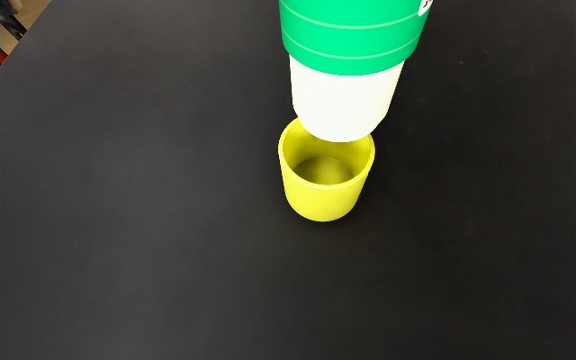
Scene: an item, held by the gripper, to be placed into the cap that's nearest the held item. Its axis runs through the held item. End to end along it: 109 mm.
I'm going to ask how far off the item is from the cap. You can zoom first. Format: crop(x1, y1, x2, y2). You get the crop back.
crop(170, 0, 450, 280)
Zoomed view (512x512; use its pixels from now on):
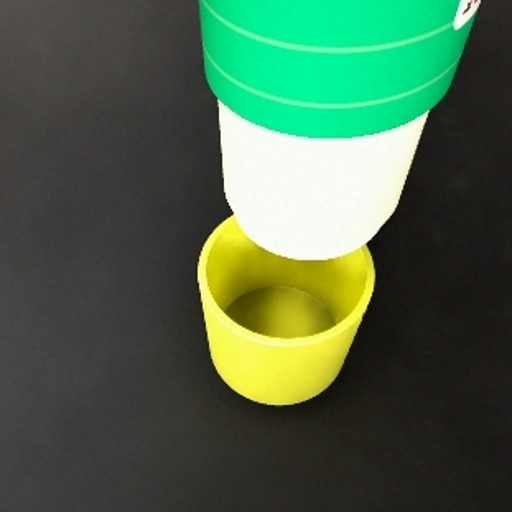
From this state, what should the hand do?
Tilt the item's top 2° to the near side, pivoting on its leading end. Move the item 2 mm left and 7 mm to the near side. Then push it straight in.
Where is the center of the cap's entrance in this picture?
(285, 267)
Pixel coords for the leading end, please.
(308, 202)
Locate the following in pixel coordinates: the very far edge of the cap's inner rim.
(294, 206)
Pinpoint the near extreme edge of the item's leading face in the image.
(300, 262)
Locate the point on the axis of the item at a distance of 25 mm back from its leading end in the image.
(326, 54)
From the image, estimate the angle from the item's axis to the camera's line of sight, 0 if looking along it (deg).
44°
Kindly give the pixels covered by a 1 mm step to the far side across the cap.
4.8
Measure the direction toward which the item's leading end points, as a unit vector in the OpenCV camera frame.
[0.07, 0.50, 0.86]
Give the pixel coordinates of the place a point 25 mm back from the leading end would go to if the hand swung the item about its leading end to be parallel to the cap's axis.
(330, 59)
